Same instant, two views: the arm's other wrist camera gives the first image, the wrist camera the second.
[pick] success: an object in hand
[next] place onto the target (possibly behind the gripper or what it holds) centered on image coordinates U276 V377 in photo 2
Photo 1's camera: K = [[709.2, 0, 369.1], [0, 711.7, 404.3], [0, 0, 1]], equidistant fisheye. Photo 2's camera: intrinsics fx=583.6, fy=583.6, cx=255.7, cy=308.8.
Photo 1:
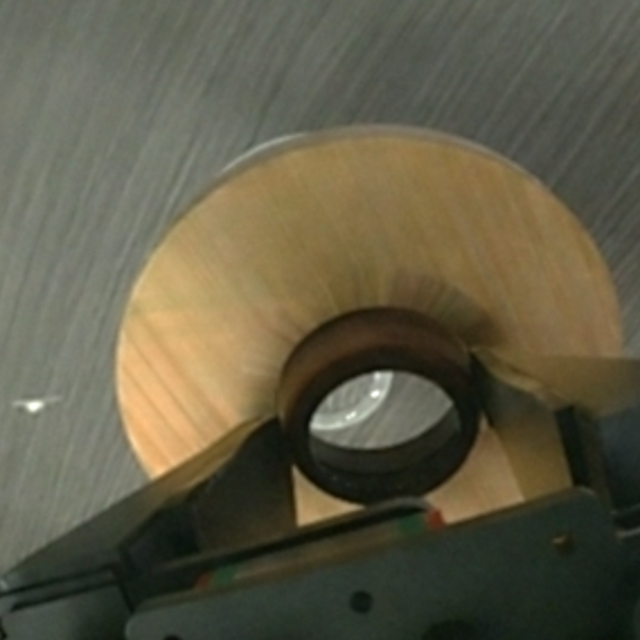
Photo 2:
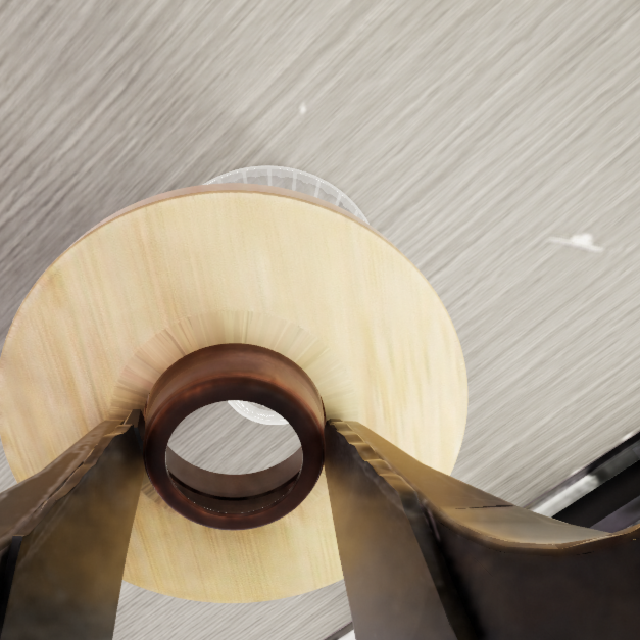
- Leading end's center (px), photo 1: [371, 370]
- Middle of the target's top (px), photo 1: [327, 377]
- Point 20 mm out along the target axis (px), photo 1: [331, 419]
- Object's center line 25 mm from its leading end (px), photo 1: [383, 430]
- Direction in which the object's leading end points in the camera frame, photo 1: [-0.10, -0.56, 0.82]
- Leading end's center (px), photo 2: [235, 402]
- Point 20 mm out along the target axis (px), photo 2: [280, 414]
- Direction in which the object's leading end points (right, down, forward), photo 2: [-0.03, -0.35, 0.94]
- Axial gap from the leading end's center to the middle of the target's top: 8.7 mm
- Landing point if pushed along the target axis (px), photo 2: [235, 387]
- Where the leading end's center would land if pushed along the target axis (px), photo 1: [368, 353]
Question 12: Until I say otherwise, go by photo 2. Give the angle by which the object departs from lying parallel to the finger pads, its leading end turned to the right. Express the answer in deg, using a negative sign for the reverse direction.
0
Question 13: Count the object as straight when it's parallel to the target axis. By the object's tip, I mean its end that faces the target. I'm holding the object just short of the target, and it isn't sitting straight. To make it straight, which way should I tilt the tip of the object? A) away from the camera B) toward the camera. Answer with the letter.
B
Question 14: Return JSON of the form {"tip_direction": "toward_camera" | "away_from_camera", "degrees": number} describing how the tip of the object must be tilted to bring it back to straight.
{"tip_direction": "toward_camera", "degrees": 2}
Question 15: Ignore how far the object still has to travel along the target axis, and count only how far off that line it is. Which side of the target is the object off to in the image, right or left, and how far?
Left, 12.0 mm
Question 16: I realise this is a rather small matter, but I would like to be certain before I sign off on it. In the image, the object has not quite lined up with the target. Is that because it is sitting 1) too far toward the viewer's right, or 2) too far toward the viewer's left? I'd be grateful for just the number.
2
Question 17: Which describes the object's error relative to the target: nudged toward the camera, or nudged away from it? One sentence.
It's nudged away from the camera.
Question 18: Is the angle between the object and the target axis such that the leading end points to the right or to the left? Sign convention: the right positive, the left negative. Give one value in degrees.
0
